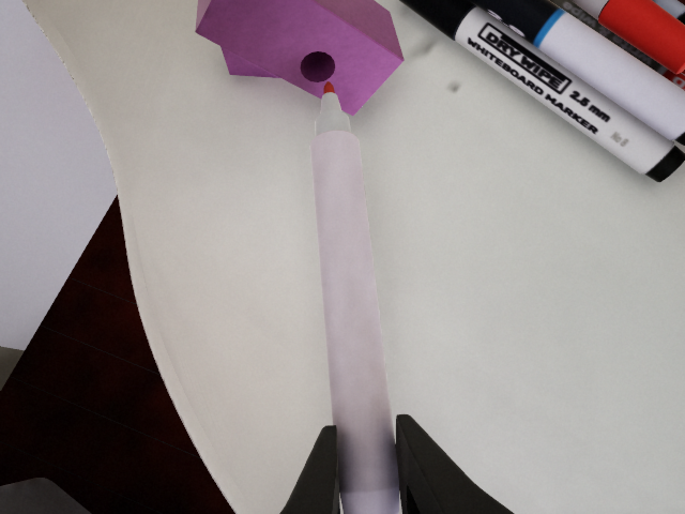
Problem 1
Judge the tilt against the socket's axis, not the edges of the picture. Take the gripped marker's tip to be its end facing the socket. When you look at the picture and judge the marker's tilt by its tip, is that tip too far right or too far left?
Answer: The tip is too far right.

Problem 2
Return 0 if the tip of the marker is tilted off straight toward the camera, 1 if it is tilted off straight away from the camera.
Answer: 0

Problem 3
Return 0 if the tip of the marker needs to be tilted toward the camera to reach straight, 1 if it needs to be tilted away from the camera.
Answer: 1

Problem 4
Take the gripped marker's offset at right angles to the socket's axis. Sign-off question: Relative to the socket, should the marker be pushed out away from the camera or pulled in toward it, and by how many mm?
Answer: Out away from the camera, 4 mm

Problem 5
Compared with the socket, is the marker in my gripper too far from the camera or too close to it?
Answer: It's too close to the camera.

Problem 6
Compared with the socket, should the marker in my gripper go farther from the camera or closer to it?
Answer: It should go farther from the camera.

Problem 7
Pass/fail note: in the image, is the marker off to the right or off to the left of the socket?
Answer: Off to the right

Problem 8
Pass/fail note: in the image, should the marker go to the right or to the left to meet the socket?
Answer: To the left

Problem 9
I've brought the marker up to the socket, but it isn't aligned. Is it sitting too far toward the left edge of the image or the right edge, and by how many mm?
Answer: The right edge, 3 mm
